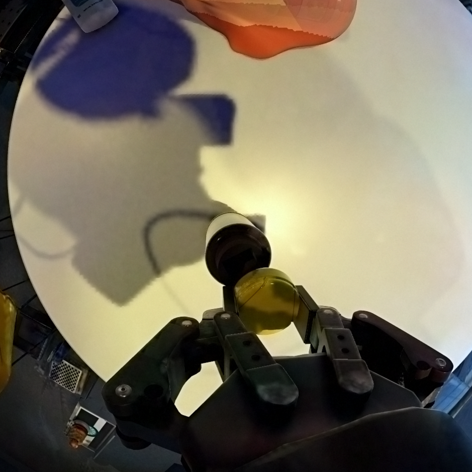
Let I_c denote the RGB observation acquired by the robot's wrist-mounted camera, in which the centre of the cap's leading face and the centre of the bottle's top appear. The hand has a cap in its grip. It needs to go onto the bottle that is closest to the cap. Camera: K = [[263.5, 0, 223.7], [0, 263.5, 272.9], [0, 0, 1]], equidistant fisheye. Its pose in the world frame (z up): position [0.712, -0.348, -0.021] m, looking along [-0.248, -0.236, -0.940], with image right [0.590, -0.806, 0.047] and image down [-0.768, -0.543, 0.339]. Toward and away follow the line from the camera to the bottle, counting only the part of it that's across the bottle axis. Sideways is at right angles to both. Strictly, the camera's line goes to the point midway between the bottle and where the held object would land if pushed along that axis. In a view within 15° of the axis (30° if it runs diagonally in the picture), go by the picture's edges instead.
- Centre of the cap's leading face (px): (263, 295)
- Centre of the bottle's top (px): (243, 268)
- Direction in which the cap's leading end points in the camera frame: [-0.05, -0.49, 0.87]
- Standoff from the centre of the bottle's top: 11 mm
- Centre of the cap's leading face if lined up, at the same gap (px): (245, 274)
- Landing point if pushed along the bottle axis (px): (260, 289)
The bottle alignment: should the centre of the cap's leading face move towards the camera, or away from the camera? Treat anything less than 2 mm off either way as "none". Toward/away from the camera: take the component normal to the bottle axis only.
Towards
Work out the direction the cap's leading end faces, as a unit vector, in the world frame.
[0.13, 0.10, -0.99]
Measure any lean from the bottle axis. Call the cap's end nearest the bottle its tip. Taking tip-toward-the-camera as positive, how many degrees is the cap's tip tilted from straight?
9 degrees
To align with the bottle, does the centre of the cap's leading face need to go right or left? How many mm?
Left, 6 mm
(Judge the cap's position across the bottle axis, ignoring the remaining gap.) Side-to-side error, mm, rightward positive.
6 mm
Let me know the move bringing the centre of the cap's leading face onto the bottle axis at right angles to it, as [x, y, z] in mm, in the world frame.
[4.5, 18.2, 0.0]
